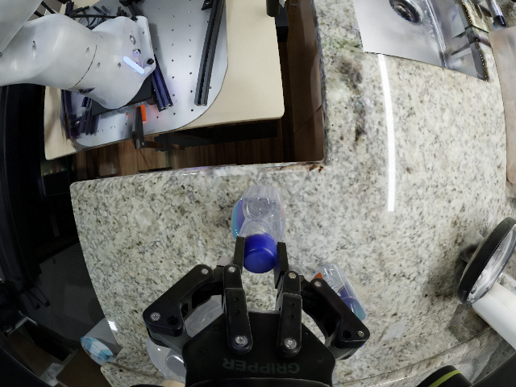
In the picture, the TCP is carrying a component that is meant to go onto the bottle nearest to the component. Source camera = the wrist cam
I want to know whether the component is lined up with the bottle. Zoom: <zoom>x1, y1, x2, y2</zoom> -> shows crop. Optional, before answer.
<zoom>210, 190, 310, 290</zoom>
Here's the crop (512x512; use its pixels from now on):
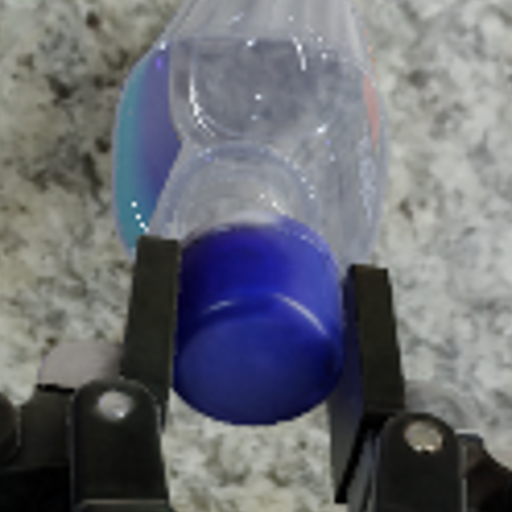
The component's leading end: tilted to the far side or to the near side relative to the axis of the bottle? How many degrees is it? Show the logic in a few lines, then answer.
If it were straight, the component would be seen about 22° from end-on
It's seen about 38° from end-on
Its rear end leans 38 - 22 = 16° to the far side, so its leading end points to the near side
Answer: Near side, 16°
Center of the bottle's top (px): [232, 252]
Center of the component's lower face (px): [253, 281]
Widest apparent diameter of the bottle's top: 136 px
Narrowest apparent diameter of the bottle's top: 125 px
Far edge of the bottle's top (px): [222, 314]
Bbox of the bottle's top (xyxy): [166, 188, 300, 314]
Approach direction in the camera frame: [0.06, -0.16, 0.99]
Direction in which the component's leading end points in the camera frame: [0.00, -0.42, 0.91]
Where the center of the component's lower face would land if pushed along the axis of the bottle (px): [256, 256]
